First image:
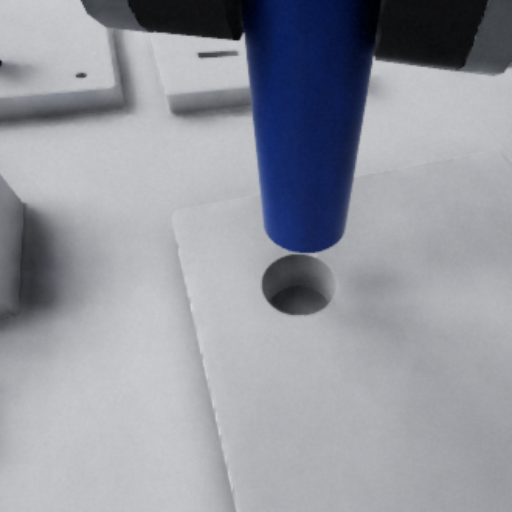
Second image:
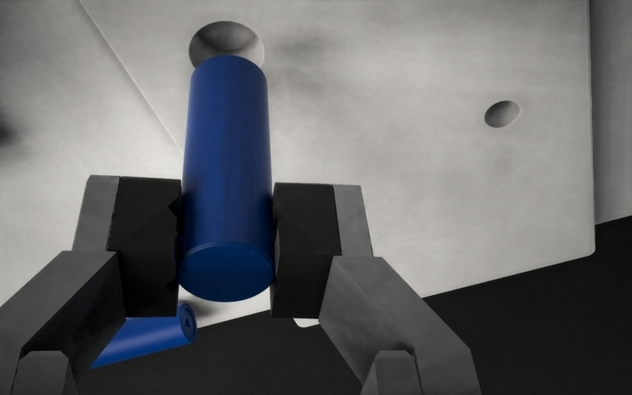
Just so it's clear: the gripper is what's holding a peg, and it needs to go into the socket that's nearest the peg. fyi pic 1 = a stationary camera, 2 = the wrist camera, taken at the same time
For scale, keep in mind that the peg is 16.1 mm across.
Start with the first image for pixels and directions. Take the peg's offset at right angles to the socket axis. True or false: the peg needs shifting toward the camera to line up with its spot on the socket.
True

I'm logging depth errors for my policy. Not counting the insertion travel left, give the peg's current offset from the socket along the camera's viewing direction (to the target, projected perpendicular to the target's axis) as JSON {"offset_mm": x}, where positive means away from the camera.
{"offset_mm": 3.3}

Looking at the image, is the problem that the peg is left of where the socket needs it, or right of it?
It's right of it.
